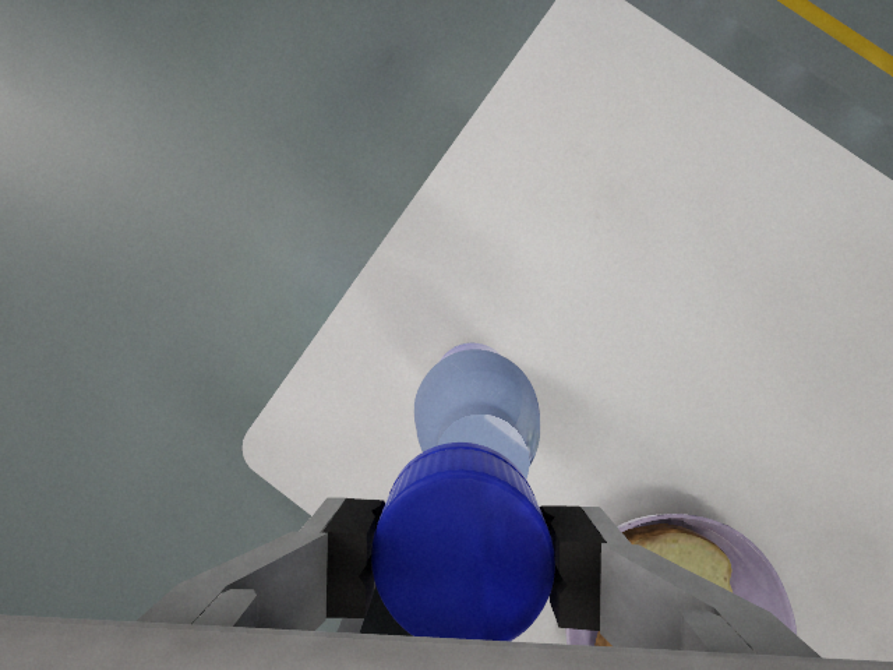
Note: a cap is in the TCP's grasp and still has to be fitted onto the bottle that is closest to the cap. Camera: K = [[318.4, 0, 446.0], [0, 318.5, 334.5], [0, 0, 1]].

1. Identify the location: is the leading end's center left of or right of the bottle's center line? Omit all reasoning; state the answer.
Left

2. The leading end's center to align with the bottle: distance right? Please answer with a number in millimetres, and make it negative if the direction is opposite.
7.7

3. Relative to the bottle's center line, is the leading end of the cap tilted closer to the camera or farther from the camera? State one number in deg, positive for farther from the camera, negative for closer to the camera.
1

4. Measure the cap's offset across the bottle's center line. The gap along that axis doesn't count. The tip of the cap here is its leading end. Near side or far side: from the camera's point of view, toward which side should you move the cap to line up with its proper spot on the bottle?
Near side

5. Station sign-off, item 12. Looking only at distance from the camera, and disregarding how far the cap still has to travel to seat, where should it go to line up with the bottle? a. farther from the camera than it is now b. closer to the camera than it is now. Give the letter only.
b

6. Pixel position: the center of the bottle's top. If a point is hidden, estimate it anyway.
(482, 460)

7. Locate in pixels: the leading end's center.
(461, 516)

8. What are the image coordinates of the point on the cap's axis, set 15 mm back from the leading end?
(461, 554)

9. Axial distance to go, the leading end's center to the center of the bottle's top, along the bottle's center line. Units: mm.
32.6 mm

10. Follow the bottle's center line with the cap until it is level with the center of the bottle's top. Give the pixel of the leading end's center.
(461, 465)
